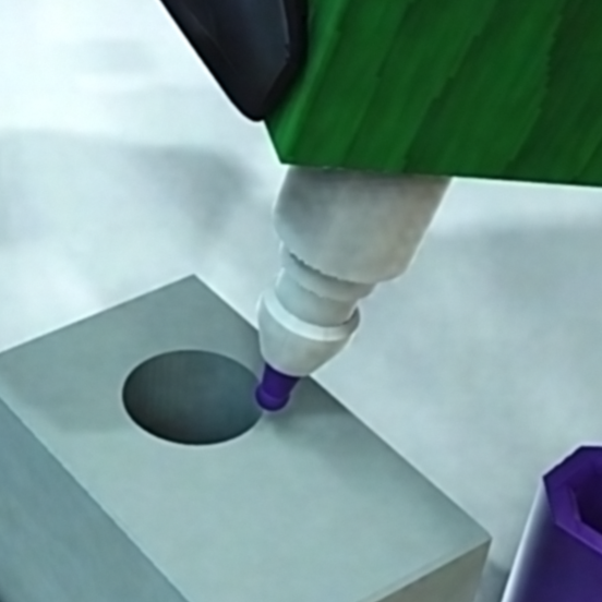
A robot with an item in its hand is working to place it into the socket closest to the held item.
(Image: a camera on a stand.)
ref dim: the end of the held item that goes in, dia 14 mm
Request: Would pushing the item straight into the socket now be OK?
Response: Not yet. Tilt the item's rear end 12° to the left, pivoting on its lower end. Shift the item 8.0 mm to the left and 4.0 mm away from the viewer. Then slide it straight in.
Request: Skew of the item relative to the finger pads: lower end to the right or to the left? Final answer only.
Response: right
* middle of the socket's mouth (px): [193, 396]
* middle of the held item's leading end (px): [267, 406]
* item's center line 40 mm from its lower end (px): [408, 81]
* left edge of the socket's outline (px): [122, 389]
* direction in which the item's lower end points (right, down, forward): [-0.23, 0.61, 0.76]
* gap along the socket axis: 3.1 mm
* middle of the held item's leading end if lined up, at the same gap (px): [195, 374]
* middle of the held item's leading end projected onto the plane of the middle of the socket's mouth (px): [264, 427]
